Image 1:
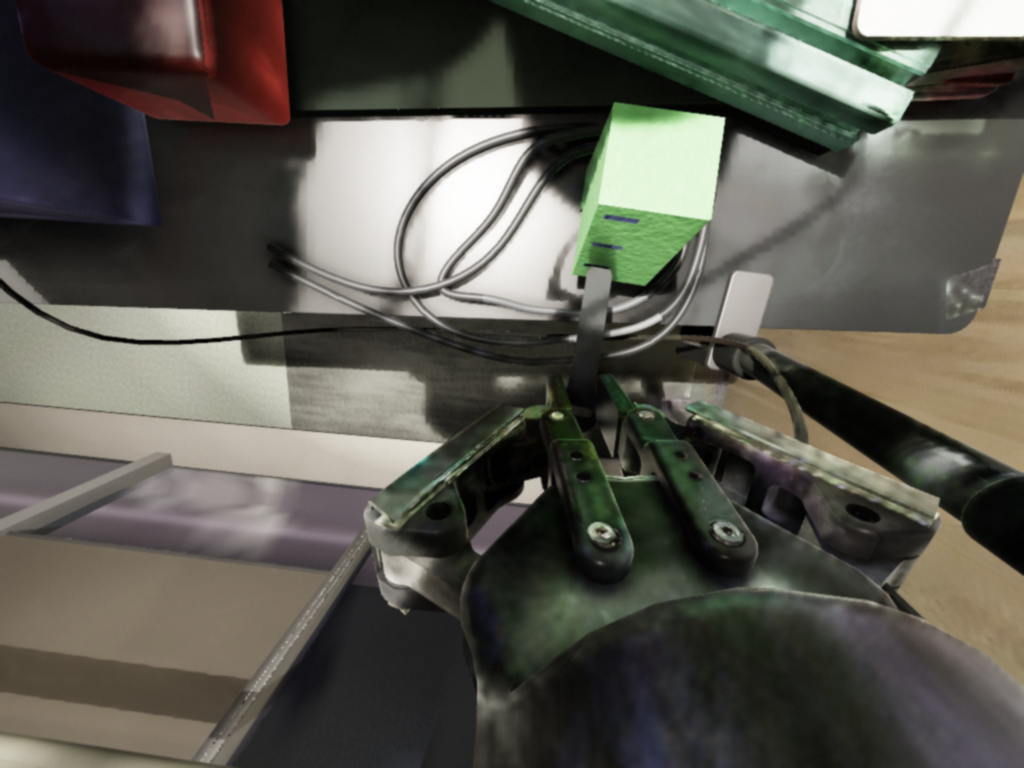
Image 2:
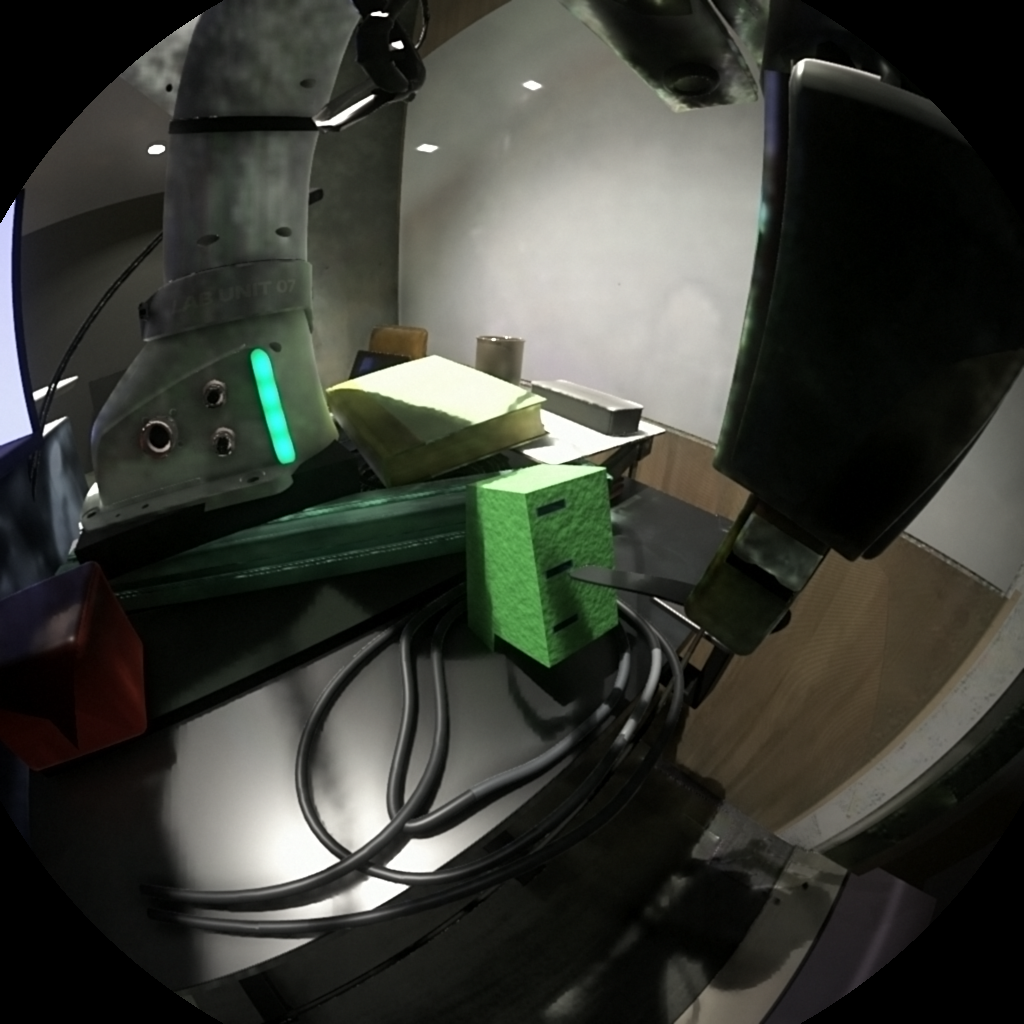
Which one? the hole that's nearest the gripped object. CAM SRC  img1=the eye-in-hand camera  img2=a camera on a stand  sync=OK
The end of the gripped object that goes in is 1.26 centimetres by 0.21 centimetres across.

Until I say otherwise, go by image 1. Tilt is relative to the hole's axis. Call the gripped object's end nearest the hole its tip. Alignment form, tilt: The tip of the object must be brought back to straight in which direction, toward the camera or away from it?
The tip must be brought back 3° toward the camera.
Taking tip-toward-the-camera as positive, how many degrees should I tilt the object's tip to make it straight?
3 degrees
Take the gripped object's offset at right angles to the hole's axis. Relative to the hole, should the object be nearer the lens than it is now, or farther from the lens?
Farther
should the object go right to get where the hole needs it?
yes
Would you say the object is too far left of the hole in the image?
Yes
